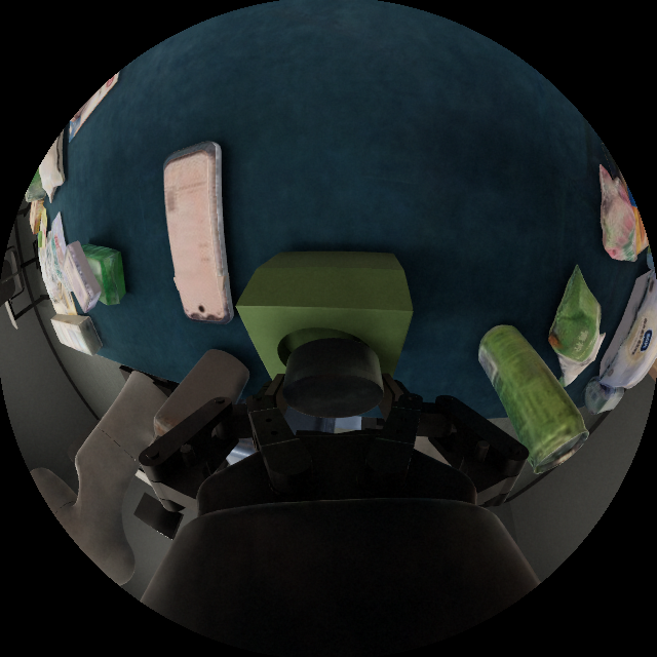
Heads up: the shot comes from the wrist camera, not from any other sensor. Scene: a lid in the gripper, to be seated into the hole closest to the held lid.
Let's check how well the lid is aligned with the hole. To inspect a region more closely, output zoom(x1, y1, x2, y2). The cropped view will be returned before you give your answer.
zoom(280, 240, 470, 430)
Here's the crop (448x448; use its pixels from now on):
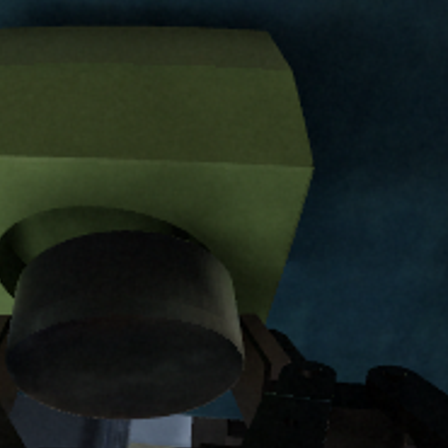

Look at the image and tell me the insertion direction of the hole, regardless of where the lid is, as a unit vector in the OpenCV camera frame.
[0.11, -0.75, 0.65]

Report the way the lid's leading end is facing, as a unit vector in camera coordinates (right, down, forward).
[0.00, -0.72, 0.69]

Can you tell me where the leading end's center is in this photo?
(125, 300)

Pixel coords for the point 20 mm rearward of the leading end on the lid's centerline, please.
(125, 364)

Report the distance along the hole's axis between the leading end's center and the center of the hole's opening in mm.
6.0 mm

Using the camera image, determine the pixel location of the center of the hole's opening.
(107, 282)

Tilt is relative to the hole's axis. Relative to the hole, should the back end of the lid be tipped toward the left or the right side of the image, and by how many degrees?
Toward the left side, 6 degrees

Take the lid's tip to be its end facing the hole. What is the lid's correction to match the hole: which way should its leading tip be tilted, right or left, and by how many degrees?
Right, 6 degrees

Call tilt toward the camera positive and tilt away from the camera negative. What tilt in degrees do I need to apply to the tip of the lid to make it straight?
+3°

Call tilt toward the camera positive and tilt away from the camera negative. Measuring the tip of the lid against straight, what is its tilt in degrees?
-3°

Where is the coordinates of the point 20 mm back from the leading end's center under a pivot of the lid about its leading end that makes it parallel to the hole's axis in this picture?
(117, 365)
